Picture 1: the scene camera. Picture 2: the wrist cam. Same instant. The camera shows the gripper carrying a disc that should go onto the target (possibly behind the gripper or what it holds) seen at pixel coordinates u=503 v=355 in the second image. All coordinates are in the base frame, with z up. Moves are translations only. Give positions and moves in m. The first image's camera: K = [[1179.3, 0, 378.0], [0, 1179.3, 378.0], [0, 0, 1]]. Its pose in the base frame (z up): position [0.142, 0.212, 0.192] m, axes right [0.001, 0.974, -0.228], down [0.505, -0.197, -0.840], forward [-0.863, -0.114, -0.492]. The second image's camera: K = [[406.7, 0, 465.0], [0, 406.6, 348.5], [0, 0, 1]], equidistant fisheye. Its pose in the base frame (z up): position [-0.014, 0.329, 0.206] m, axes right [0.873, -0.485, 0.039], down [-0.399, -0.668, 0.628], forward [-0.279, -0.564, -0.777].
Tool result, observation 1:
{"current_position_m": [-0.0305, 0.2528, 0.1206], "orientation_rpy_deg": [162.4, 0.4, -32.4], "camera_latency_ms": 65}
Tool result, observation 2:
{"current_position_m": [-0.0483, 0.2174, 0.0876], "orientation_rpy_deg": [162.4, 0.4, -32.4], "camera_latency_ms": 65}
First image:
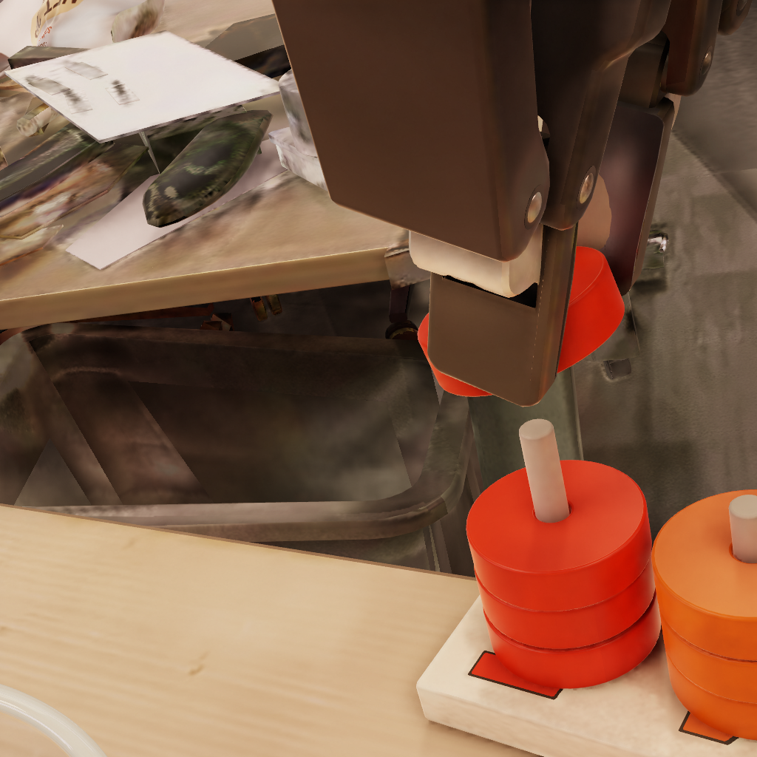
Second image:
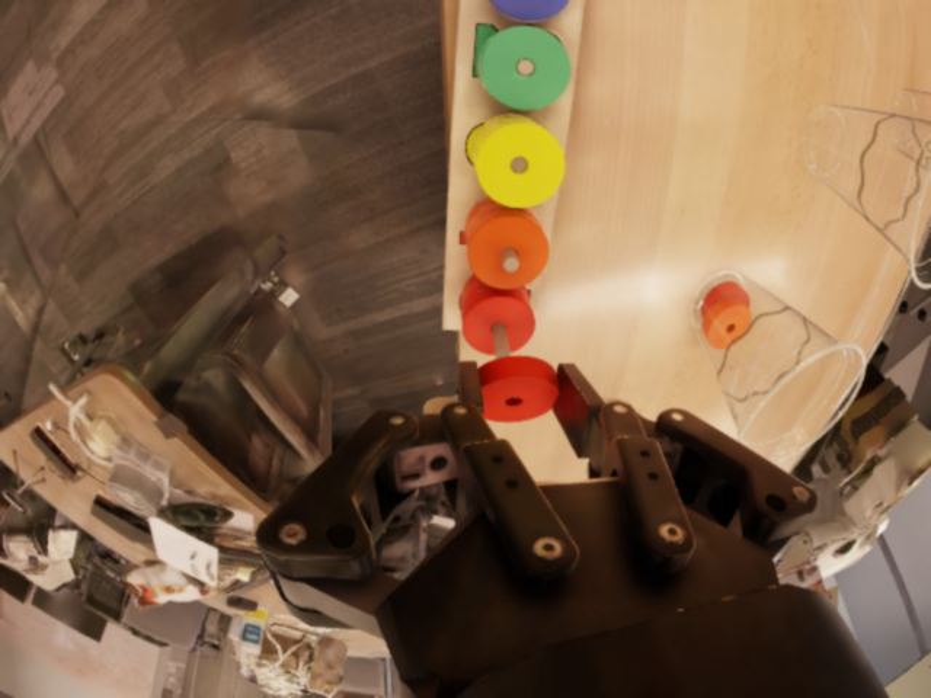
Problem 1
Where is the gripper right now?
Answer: [-0.0483, 0.2174, 0.0876]
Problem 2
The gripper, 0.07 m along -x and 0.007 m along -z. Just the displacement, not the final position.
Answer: [-0.0700, 0.0000, -0.0070]
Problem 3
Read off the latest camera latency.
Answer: 65 ms
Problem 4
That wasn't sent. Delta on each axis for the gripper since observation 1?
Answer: [-0.0178, -0.0354, -0.0330]
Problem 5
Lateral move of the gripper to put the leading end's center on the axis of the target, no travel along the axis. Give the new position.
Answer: [-0.0513, 0.2154, 0.0876]
